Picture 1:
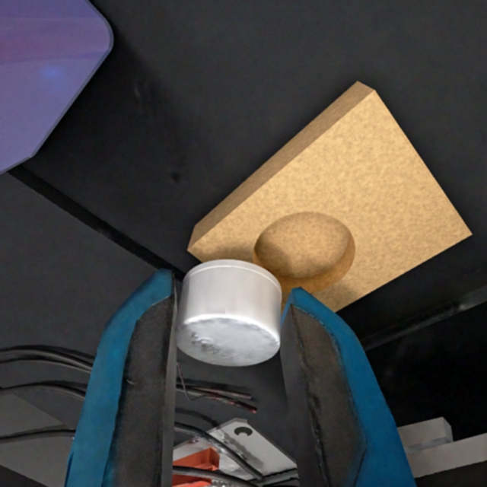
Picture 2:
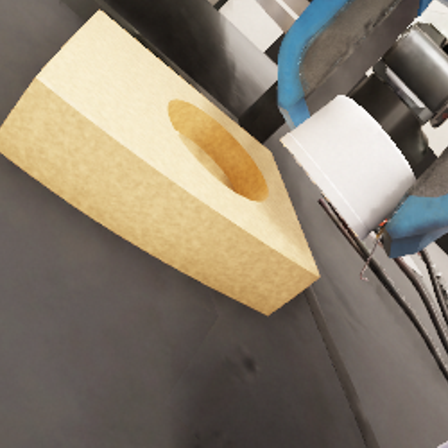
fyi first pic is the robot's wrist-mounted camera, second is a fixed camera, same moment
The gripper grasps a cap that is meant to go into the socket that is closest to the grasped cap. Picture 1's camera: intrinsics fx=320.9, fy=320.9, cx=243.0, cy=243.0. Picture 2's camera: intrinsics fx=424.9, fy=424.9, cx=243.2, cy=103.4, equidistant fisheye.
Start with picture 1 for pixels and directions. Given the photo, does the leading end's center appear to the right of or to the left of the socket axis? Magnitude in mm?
left, 30.6 mm

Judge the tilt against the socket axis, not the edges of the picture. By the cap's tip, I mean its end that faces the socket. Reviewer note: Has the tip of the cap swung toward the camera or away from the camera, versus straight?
The tip has swung 12° toward the camera.

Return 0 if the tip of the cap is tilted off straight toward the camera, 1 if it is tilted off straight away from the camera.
0

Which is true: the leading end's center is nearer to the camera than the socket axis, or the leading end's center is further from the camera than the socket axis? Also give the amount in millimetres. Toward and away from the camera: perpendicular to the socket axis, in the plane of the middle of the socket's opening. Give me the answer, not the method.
further, 6.1 mm

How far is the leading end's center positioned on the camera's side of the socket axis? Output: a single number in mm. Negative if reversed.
-6.1

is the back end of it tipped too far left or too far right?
left

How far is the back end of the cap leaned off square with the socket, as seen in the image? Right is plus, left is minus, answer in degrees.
-3°

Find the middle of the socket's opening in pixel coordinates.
(303, 256)

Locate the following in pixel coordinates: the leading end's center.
(231, 291)

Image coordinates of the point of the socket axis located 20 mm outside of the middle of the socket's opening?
(309, 287)

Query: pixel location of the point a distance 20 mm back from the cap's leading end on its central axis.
(226, 336)

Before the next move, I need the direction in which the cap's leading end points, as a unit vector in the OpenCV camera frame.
[0.07, -0.72, 0.69]

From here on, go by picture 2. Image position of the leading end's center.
(320, 190)

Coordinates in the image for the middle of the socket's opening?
(219, 148)

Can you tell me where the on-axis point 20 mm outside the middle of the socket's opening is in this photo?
(264, 104)

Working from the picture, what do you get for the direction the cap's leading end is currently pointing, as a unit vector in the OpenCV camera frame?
[-0.78, 0.62, 0.00]

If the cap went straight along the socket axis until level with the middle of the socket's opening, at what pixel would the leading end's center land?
(287, 219)

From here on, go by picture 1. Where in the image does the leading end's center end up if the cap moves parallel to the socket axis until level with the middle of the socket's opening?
(234, 270)
